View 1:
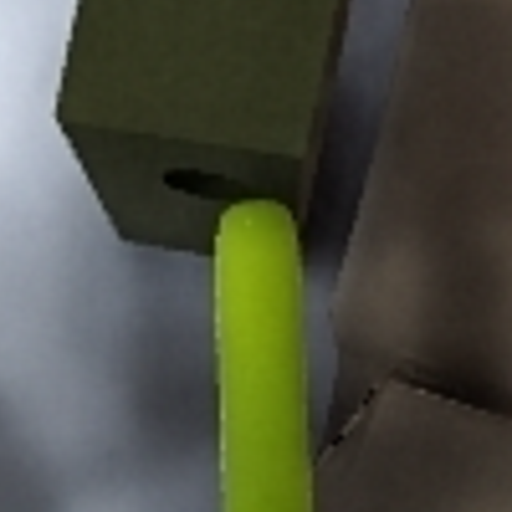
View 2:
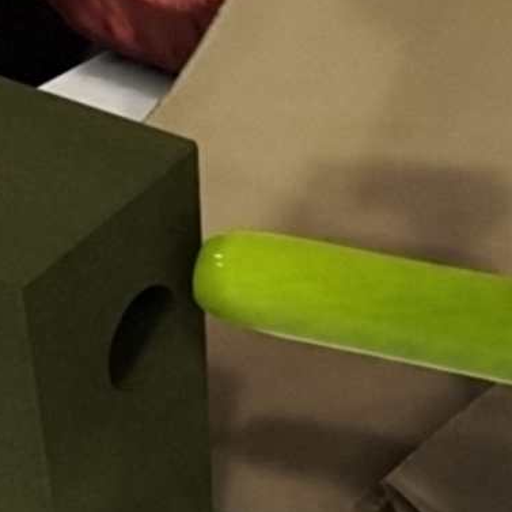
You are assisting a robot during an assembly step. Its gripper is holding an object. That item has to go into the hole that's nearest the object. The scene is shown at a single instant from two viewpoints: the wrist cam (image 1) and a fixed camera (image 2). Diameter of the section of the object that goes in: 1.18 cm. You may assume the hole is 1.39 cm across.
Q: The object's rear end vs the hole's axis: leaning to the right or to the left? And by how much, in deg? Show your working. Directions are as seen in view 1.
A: Leading end at (254, 206)
30 mm back along its center line: (264, 422)
If it were straight, that would be at (209, 418)
The difference has a component of 55.2 px to the right
At about 7.28 px/mm, that's 55.2 / 7.28 = 7.6 mm
Its rear end leans asin(7.6 / 30) = 15° that way, so its leading end points to the left
Answer: Right, 15°

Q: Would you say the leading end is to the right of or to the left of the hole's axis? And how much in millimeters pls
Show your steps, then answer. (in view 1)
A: Leading end at (254, 206), hole at (208, 186)
Gap along the axis ≈ 3.6 mm
Pushed straight in, it lands at (260, 180)
Its miss has a component of 49.5 px to the right
Scale that way ≈ 7.09 px/mm
Offset = 49.5 / 7.09 = 7.0 mm
Answer: Right, 7.0 mm

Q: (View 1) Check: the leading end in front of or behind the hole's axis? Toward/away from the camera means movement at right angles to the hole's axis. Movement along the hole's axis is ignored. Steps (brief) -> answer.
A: View 1: leading end at (254, 206), hole at (208, 186)
View 2: leading end at (201, 269), hole at (143, 339)
Let g be the gap along the axis, d the offset away from view 1's camera, and s the offset to the right in view 1
s ≈ 7.0 mm
In view 1 it looks 1.4 mm out along the axis: 0.97 g + 0.26 d - 0.01 s = 1.4
In view 2 it looks -10.3 mm across the axis (down is positive): 0.76 d - 0.65 s = -10.3
Solving: g = 3.5 mm, d = -7.6 mm
Answer: In front
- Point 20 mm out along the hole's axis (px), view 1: (179, 321)
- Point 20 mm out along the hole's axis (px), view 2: (286, 397)
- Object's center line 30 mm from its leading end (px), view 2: (449, 318)
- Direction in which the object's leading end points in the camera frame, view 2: [-0.96, -0.20, 0.20]
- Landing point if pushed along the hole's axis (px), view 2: (176, 260)

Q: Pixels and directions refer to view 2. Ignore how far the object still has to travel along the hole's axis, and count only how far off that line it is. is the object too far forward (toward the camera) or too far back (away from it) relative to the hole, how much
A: too far back, 0.7 mm

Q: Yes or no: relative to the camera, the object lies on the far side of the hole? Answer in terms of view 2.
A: Yes
